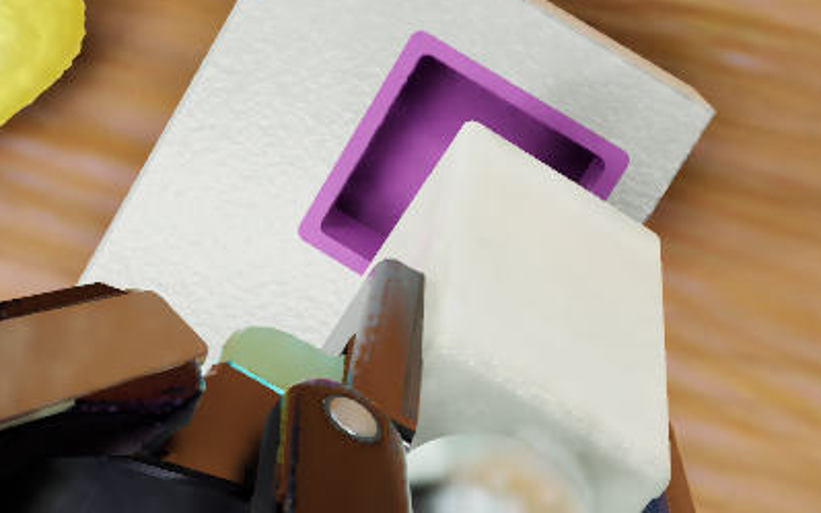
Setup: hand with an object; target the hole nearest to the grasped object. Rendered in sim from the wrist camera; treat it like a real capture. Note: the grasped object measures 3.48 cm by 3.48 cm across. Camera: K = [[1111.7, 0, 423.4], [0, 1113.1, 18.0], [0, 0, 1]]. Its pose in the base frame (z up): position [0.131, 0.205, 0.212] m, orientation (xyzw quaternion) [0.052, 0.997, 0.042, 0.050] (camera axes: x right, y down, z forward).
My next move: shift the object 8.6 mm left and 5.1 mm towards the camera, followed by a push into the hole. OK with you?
Not yet. Swing the object's tail end 9° towards the camera, pivoting on its leading end. Then make that move, and push it straight in.
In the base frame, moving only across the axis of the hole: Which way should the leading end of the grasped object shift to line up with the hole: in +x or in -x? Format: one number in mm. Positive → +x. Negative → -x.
7.1
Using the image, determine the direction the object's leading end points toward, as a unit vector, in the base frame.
[-0.03, -0.15, -0.99]
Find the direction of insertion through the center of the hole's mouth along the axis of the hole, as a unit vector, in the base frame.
[0.00, 0.00, -1.00]
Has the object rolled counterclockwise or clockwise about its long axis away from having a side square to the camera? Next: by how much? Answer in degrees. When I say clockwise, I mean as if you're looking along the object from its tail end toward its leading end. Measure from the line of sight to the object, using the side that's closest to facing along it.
Clockwise, 28°
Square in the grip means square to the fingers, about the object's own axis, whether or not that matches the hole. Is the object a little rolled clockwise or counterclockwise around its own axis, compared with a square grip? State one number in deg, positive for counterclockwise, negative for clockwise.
-1
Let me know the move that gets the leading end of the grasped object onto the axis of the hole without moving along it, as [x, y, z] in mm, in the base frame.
[7.1, -7.1, 0.0]
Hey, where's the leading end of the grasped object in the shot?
(504, 263)
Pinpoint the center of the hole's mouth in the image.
(460, 196)
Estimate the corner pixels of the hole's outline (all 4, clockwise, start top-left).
(423, 50), (609, 162), (497, 339), (316, 229)
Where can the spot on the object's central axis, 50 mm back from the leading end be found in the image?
(487, 467)
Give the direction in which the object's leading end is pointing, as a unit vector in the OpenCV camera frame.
[0.11, -0.24, 0.96]
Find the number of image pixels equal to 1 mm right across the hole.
5.9
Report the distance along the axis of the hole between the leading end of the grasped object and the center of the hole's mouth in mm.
Hard to tell from nearly end-on: roughly 5 to 25 mm. A side view would help.
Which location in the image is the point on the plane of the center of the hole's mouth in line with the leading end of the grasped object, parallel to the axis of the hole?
(506, 234)
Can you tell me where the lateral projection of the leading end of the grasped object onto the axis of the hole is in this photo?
(454, 221)
